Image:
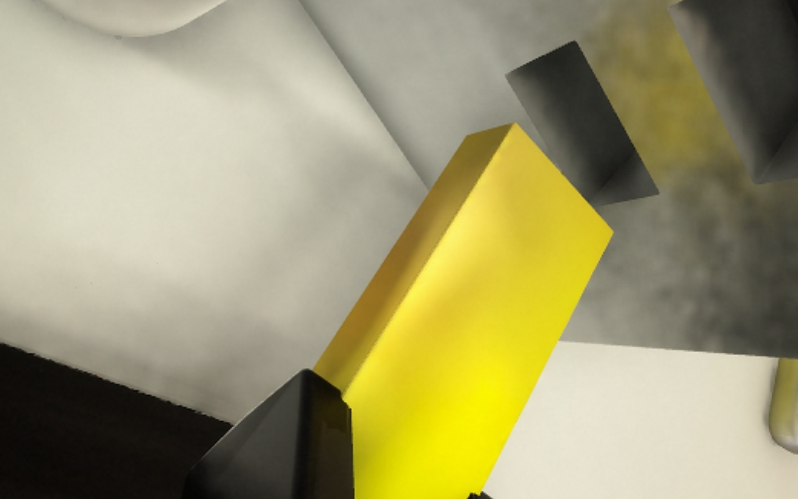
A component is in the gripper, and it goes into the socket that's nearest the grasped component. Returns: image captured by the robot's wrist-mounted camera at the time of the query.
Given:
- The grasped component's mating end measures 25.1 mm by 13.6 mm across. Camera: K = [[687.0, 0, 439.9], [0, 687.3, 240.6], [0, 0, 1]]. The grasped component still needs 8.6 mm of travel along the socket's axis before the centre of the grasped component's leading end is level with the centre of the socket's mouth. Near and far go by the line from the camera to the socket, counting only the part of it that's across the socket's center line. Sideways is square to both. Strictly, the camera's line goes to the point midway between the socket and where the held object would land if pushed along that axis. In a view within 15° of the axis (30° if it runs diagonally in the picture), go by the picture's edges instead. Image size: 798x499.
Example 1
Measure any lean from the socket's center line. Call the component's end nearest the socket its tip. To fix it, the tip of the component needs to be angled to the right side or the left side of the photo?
It needs to be angled to the right side.
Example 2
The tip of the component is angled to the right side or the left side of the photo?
It is angled to the left side.
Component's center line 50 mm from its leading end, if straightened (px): [311, 425]
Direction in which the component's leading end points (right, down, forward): [0.50, -0.79, 0.36]
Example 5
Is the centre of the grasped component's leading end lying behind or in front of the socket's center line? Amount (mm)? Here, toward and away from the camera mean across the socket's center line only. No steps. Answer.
Behind, 4.0 mm
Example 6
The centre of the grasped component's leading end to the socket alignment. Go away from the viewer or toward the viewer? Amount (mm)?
Toward, 4.0 mm
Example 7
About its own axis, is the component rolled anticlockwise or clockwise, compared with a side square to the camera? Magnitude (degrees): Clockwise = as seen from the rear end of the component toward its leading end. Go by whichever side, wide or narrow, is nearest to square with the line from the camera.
Clockwise, 32°
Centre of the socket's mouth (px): [580, 133]
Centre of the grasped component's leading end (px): [541, 180]
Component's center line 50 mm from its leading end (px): [365, 477]
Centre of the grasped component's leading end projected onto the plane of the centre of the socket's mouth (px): [571, 148]
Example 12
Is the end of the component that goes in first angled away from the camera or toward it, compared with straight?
toward
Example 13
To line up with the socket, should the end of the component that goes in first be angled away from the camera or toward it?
away
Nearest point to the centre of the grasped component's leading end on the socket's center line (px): [550, 164]
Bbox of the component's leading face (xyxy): [463, 115, 620, 232]
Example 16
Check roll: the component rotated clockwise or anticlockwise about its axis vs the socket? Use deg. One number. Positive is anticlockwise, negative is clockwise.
-1
